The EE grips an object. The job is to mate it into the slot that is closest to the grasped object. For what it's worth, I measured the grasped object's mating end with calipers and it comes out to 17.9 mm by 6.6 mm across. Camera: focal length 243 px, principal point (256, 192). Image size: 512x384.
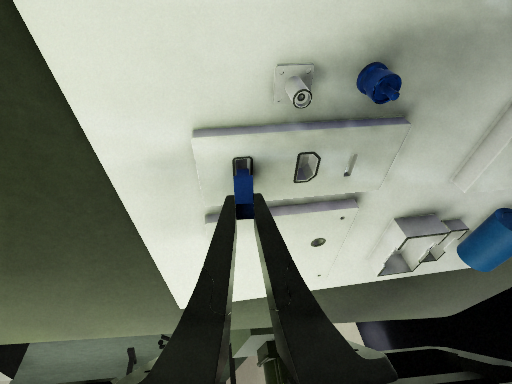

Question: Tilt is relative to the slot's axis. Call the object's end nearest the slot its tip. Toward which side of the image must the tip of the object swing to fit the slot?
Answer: Left
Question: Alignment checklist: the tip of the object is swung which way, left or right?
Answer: right
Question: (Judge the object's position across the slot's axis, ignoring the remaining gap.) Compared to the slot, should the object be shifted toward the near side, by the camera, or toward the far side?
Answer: Toward the near side, 3.5 mm.
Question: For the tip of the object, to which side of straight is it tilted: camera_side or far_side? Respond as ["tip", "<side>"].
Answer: ["tip", "far_side"]
